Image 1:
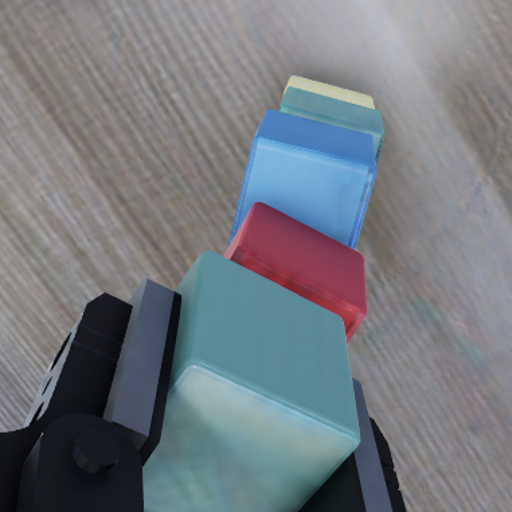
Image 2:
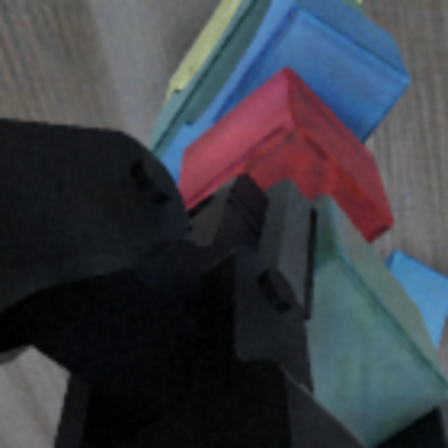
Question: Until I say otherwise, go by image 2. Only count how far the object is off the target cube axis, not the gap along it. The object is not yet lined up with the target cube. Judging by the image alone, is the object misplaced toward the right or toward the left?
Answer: Toward the right
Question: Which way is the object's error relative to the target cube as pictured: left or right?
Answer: Right
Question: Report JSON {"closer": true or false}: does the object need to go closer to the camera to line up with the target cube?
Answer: {"closer": true}
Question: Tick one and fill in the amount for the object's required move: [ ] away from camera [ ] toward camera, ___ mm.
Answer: Toward camera, 8.3 mm
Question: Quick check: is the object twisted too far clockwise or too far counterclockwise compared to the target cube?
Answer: clockwise
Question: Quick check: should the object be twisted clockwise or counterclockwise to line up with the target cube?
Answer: counterclockwise
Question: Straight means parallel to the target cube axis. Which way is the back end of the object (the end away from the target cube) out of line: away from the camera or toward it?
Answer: Toward it
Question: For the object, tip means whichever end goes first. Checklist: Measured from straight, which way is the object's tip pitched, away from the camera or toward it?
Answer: The tip is pitched 11° away from the camera.
